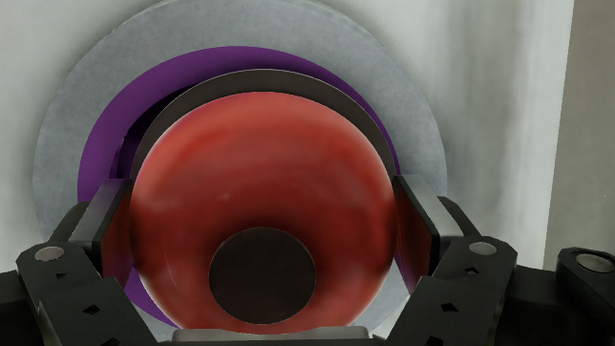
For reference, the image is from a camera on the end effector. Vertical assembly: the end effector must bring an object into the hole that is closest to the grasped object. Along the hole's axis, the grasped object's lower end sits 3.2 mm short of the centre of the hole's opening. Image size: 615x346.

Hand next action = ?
Shift the object 6.5 mm left and 4.4 mm away from the camera. Then slide it straight in.
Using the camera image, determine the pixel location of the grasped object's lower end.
(263, 194)
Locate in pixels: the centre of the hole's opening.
(239, 203)
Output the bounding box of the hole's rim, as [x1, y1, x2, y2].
[107, 77, 371, 316]
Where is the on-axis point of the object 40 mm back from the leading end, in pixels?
(266, 269)
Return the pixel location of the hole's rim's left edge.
(107, 201)
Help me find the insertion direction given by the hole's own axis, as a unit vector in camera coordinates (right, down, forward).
[0.01, -0.32, 0.95]
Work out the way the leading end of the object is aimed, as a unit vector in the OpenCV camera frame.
[0.00, -0.32, 0.95]
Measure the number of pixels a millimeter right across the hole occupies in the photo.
3.6
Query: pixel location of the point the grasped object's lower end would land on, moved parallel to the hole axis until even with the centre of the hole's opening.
(263, 189)
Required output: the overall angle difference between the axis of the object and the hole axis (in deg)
0°
